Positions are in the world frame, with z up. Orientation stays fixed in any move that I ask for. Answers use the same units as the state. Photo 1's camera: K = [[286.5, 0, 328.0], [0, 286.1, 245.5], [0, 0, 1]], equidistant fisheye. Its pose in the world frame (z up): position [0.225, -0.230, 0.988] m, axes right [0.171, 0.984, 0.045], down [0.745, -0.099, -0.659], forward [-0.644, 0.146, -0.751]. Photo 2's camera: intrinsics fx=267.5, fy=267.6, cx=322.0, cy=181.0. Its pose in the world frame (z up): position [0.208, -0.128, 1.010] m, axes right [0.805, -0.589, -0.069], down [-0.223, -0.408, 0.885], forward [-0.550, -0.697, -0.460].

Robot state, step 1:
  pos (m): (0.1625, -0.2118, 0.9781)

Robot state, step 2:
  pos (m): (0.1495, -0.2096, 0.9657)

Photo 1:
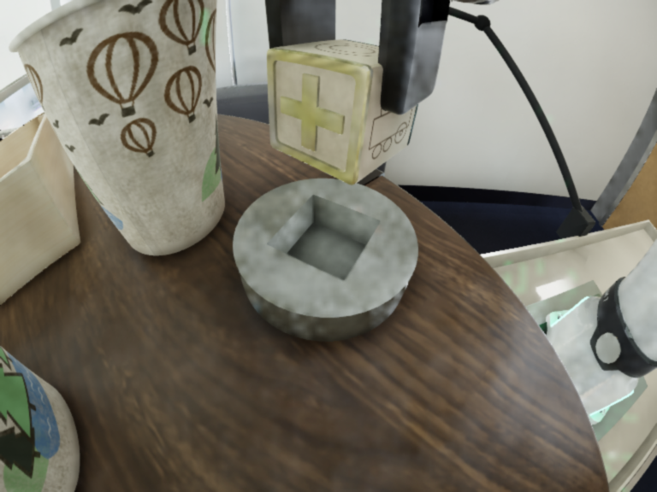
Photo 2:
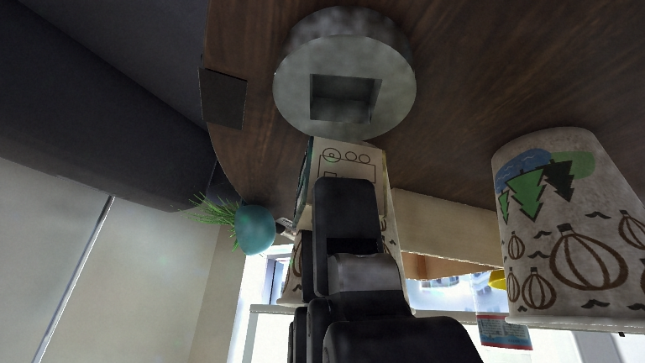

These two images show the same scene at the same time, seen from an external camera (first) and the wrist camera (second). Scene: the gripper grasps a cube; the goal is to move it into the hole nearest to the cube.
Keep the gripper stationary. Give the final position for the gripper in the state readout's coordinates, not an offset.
(0.1495, -0.2096, 0.9657)
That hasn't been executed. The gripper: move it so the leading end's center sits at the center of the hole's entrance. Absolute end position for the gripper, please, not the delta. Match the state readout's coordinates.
(0.1479, -0.2126, 0.9273)
